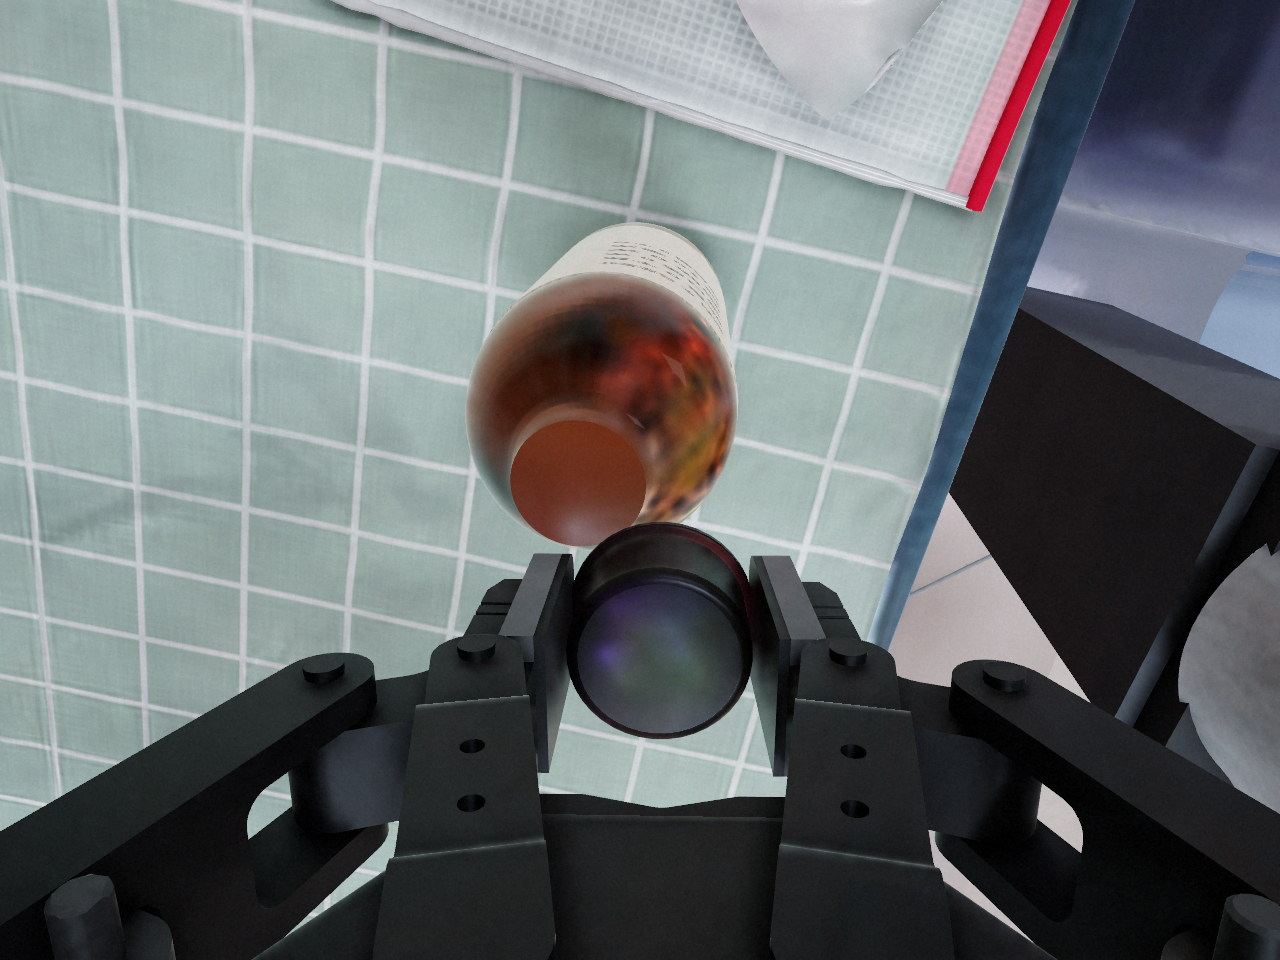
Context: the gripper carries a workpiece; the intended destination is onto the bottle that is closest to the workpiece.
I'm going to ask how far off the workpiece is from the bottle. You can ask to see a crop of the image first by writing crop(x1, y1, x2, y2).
crop(400, 300, 930, 830)
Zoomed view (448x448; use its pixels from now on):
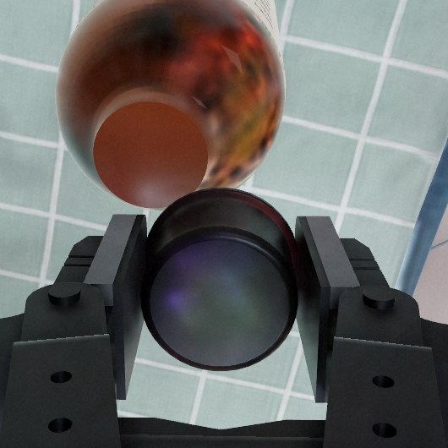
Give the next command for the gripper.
Tilt the workpiece's back end 7 deg away from the viewer, pivoting on its leading end. Move the workpiece 20 mm to the left and 15 mm toward the viewer. Then push it straight on.
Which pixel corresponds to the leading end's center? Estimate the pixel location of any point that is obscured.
(220, 260)
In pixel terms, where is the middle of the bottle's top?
(150, 156)
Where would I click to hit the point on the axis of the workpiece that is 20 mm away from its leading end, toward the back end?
(218, 302)
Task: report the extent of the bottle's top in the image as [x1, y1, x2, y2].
[92, 101, 208, 208]
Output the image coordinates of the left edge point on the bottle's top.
(92, 145)
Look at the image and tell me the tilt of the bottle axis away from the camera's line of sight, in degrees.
24 deg
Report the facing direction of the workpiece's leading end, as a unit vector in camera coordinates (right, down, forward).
[0.04, -0.26, 0.96]
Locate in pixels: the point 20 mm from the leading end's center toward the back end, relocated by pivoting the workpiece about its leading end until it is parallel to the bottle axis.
(216, 313)
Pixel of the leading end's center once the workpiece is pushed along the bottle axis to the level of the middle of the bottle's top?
(223, 229)
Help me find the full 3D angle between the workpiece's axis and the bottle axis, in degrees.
7 deg
